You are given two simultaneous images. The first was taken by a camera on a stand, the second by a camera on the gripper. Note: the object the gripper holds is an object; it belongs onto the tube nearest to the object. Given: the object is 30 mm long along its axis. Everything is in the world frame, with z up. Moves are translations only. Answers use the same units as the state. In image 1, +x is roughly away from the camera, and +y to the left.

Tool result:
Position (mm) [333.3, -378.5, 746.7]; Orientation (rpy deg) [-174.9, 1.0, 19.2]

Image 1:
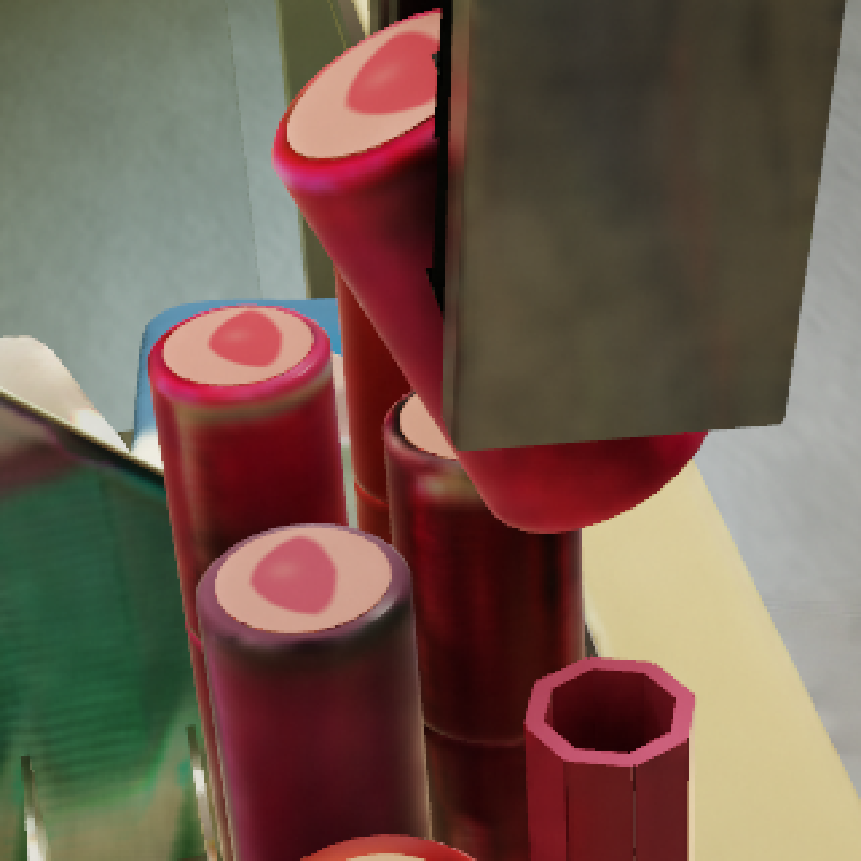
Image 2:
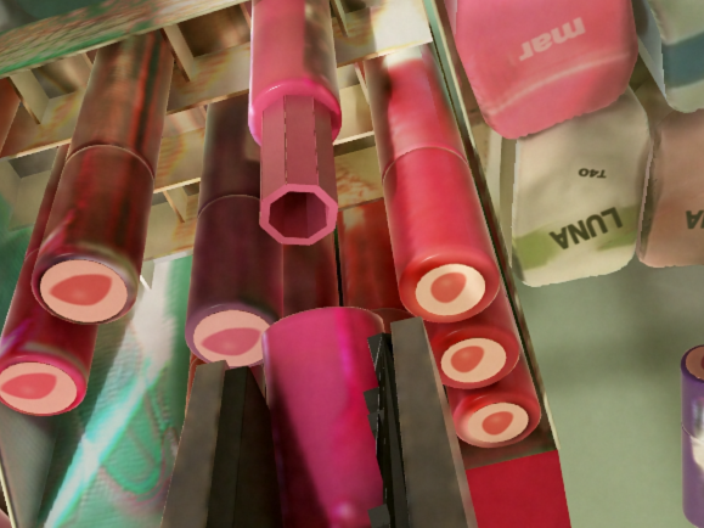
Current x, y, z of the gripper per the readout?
[333.3, -378.5, 746.7]

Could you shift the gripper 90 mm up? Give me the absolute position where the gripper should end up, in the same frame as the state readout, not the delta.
[333.3, -378.5, 836.7]
